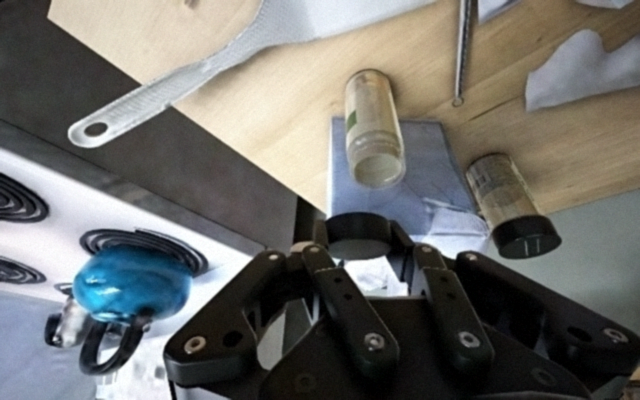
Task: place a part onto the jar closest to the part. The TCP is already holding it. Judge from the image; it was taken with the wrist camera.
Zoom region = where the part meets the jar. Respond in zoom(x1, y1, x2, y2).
zoom(260, 120, 440, 300)
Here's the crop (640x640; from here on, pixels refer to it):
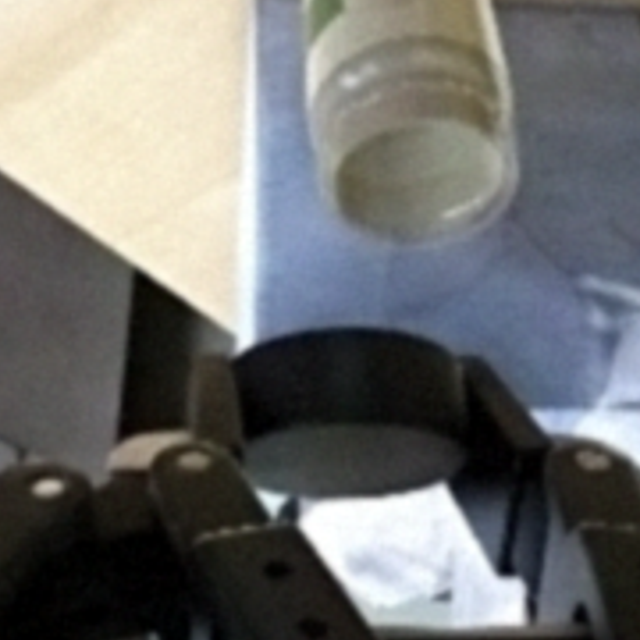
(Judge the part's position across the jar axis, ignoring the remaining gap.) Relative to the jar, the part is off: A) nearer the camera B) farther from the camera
B
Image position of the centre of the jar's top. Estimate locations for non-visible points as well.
[417, 189]
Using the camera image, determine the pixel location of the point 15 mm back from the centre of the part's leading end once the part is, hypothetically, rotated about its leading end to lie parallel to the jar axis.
[344, 456]
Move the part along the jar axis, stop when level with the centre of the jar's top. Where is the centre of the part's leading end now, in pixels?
[331, 226]
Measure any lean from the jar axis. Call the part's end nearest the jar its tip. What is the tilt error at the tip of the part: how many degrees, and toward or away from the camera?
8° toward the camera
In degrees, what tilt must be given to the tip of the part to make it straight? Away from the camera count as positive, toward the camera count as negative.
+8°
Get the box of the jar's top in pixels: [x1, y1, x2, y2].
[320, 116, 517, 251]
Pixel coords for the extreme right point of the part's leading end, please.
[461, 370]
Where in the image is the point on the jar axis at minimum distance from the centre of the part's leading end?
[438, 345]
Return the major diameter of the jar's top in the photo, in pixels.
199 px
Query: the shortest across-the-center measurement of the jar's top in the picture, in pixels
131 px
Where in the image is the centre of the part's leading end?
[339, 378]
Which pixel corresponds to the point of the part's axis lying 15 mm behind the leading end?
[344, 461]
